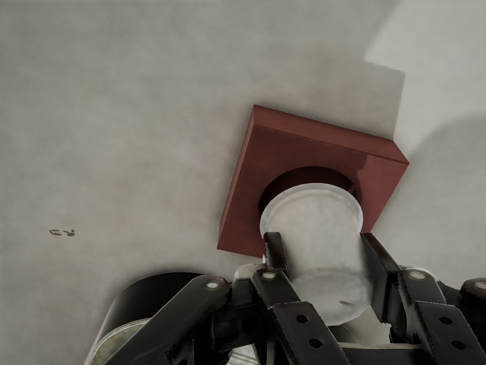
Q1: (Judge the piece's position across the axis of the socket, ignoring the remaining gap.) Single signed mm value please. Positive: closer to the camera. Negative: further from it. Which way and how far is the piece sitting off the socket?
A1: -4
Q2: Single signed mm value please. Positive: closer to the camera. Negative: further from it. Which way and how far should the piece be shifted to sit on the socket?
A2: 4
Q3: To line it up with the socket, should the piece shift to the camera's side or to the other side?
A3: the camera's side
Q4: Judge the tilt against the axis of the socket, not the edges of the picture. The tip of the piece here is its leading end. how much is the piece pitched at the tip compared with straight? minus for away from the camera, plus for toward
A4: +1.8°
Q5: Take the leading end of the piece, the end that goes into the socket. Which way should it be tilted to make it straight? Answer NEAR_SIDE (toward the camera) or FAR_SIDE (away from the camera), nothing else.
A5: FAR_SIDE
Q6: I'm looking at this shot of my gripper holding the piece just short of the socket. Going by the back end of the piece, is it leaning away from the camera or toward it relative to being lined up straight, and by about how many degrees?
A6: Away from the camera, 1.8°
